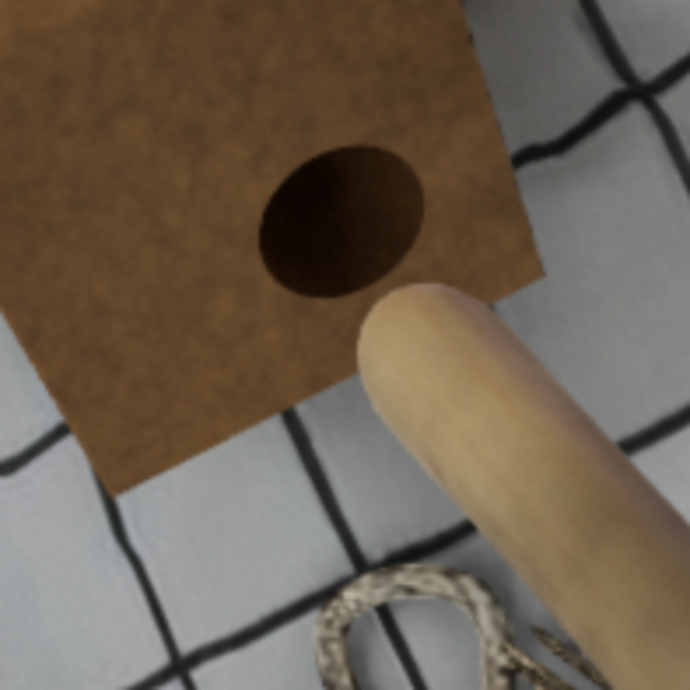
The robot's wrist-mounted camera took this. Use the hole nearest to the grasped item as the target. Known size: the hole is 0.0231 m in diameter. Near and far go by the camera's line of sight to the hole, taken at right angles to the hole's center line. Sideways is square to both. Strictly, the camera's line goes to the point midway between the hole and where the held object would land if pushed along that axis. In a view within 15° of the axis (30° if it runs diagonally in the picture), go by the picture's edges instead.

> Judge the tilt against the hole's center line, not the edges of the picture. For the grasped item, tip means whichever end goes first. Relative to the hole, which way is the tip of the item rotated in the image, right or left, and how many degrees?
Left, 4.7 degrees
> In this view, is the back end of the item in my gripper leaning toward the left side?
No
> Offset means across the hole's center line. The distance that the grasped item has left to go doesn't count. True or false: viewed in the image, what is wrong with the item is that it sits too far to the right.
False
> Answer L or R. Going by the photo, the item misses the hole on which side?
L
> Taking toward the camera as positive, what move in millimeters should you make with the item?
-5.7 mm
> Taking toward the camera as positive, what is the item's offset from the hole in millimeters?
5.7 mm
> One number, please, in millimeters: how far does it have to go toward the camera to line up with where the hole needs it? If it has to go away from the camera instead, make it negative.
-5.7 mm
